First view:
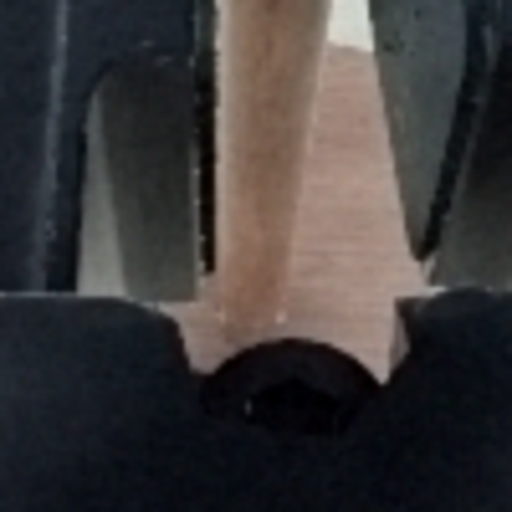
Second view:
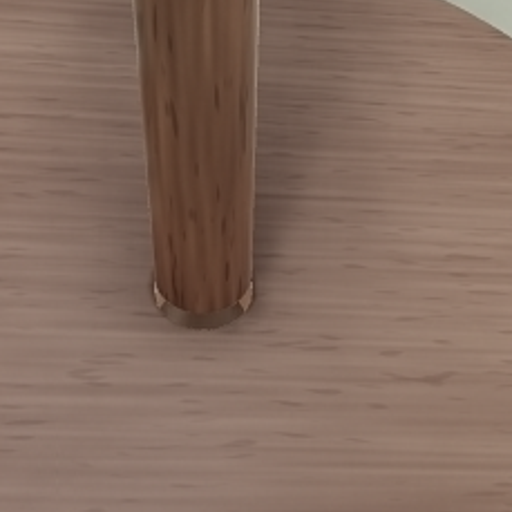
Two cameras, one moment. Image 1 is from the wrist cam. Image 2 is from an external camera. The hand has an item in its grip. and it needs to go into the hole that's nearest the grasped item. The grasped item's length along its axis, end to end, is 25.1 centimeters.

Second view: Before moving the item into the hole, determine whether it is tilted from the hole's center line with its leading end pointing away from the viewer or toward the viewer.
Toward
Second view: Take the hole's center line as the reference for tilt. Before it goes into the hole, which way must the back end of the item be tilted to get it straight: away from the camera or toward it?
The back end must be tilted 10° toward the camera.
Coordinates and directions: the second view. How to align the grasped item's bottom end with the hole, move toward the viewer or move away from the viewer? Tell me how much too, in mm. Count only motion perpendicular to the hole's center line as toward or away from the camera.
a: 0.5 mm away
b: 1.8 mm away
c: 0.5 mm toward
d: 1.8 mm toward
b
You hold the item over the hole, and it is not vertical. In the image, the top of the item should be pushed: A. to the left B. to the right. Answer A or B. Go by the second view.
B
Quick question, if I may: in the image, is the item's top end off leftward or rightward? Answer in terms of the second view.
It is off 3° leftward.
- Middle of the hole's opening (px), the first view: [250, 316]
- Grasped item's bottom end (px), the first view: [252, 299]
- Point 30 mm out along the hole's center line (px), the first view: [248, 243]
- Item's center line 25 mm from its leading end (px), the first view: [255, 260]
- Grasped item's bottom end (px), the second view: [203, 279]
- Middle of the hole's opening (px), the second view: [203, 284]
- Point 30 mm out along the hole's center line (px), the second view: [211, 127]
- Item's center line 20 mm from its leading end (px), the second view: [200, 154]
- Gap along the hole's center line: 4.0 mm
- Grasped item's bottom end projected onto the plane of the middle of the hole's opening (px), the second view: [202, 296]
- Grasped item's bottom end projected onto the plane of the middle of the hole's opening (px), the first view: [252, 308]
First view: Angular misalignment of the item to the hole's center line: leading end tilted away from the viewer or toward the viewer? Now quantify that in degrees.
11° away
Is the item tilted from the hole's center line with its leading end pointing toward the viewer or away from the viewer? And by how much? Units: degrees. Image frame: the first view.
11° away
